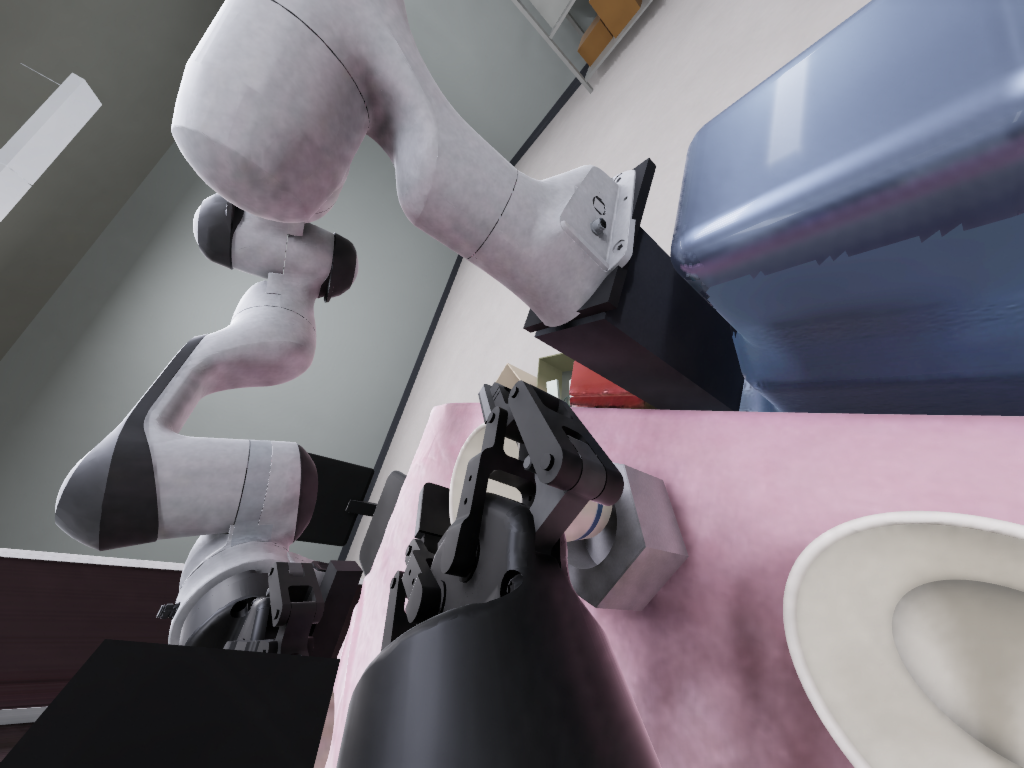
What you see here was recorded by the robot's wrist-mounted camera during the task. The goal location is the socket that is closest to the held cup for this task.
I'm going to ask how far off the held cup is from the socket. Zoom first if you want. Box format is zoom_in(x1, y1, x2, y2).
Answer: zoom_in(460, 410, 680, 630)
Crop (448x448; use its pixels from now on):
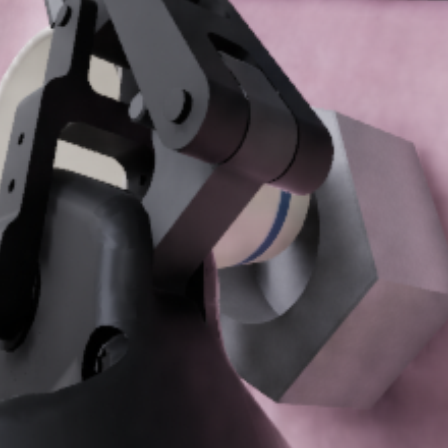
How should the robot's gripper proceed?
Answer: Swing the held cup's back end 6 degrees toward the top of the picture and 4 degrees away from the viewer, pivoting on its leading end. Move the held cup 14.4 mm toward the bottom of the picture and 2.1 mm away from the viewer. Then push it straight in.
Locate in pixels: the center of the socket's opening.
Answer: [248, 224]
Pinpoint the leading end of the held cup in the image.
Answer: [246, 178]
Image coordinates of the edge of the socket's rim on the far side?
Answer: [191, 207]
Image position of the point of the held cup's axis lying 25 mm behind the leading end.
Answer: [195, 172]
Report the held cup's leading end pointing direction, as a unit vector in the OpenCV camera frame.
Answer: [0.78, 0.29, 0.56]
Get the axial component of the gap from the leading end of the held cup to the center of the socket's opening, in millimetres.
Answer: 6.7
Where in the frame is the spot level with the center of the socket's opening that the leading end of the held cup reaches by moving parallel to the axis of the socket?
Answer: [259, 182]
